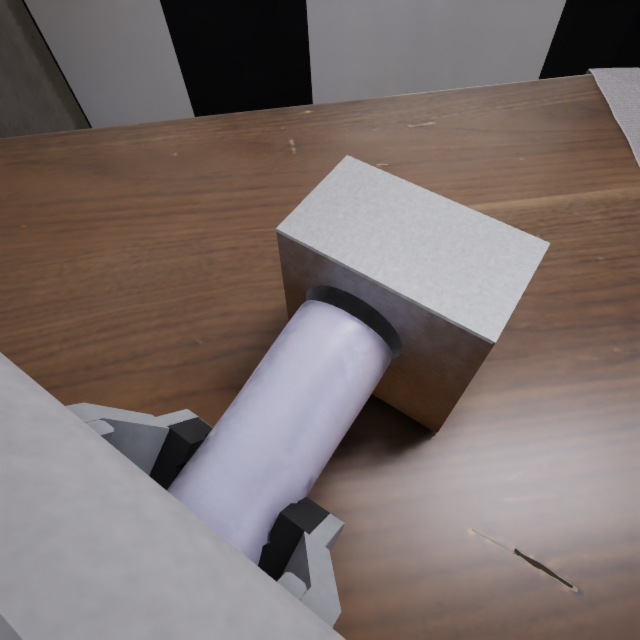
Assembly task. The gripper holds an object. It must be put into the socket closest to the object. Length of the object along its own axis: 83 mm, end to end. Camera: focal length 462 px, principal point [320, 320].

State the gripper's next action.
Tilt the object's tail end 3 degrees left and 8 degrees toward the camera, pivoting on its leading end. Then guide it straight in.
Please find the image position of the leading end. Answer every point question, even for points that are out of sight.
[347, 329]
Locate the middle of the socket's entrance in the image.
[352, 323]
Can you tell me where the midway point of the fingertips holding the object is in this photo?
[255, 481]
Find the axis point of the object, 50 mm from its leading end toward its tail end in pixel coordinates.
[259, 461]
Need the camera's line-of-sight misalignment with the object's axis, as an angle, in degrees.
72 degrees
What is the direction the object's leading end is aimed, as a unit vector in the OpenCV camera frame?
[0.55, -0.78, 0.30]
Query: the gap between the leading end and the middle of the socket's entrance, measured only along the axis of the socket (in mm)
2.7 mm
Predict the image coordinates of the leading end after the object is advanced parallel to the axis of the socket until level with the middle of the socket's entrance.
[352, 323]
